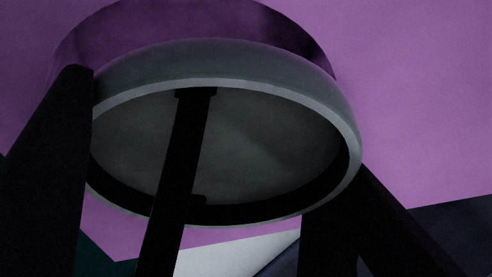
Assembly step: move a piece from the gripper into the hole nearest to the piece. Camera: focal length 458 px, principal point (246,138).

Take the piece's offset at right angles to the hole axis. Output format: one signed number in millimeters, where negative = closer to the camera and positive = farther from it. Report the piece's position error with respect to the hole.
-3
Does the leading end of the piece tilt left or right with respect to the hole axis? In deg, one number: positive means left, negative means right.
-1
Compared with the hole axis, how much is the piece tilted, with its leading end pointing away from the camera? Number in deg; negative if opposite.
-8
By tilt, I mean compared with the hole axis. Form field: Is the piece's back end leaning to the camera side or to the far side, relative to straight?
The back end leans 8° to the far side.
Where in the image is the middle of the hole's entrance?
(195,118)
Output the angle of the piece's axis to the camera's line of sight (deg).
55 deg
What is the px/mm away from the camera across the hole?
3.7
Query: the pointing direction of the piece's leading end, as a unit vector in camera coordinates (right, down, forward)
[-0.02, -0.83, 0.56]
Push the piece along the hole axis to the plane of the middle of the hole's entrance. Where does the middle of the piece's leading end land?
(215,106)
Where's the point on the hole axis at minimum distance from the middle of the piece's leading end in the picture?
(195,140)
